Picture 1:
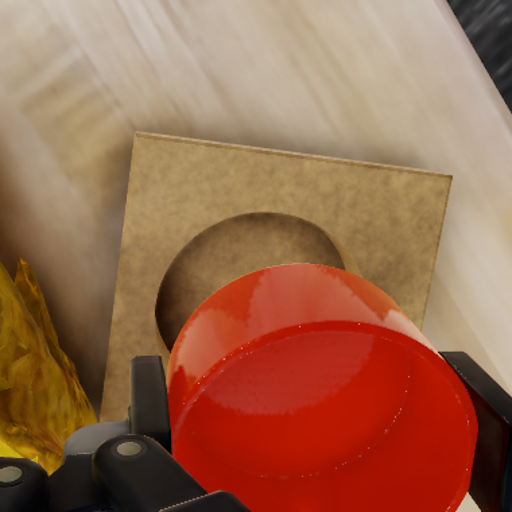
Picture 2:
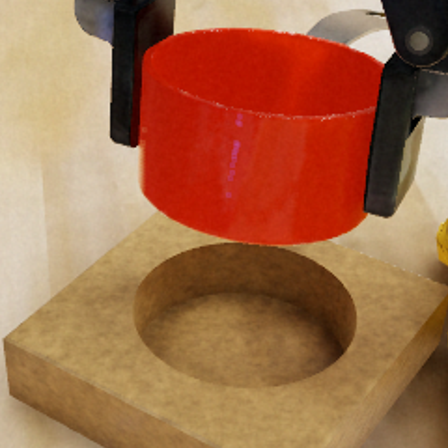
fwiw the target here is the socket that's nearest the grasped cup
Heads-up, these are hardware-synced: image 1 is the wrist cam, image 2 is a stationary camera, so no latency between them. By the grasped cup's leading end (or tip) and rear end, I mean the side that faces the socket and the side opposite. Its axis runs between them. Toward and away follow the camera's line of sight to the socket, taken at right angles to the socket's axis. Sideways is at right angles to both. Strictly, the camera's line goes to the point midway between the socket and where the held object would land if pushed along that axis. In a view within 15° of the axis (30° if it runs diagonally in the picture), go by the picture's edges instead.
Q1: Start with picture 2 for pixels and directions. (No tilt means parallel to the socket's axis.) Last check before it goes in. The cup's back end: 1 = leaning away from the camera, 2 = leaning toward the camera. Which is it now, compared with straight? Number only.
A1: 1
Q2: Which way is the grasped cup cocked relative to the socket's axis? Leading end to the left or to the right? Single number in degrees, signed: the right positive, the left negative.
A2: -4.1
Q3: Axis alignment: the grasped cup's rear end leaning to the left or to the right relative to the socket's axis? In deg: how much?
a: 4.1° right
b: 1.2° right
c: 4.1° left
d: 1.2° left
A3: a
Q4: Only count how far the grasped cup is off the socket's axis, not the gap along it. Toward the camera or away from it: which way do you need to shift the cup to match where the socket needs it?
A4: Toward
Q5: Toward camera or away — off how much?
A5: 4.0 mm away from the camera.
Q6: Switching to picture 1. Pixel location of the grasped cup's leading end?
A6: (291, 376)
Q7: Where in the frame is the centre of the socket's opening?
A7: (262, 318)
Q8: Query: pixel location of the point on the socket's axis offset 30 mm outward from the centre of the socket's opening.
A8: (281, 352)
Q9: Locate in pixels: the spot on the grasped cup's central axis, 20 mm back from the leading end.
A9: (308, 425)
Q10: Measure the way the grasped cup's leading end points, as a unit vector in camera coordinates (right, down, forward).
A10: [-0.03, -0.35, 0.94]
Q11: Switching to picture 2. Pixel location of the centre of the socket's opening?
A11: (243, 309)
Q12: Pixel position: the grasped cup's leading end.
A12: (252, 192)
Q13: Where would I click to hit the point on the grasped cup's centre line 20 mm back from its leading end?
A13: (263, 119)
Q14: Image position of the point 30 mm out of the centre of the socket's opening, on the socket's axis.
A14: (250, 221)
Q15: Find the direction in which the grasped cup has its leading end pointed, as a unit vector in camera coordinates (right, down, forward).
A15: [-0.07, 0.83, 0.55]
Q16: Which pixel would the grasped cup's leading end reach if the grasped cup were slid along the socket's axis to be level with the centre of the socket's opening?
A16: (244, 300)
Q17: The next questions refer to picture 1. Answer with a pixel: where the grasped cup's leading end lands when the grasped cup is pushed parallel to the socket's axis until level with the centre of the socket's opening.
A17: (266, 330)
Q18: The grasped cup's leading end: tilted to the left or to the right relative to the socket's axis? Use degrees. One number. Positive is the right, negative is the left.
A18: +5.2
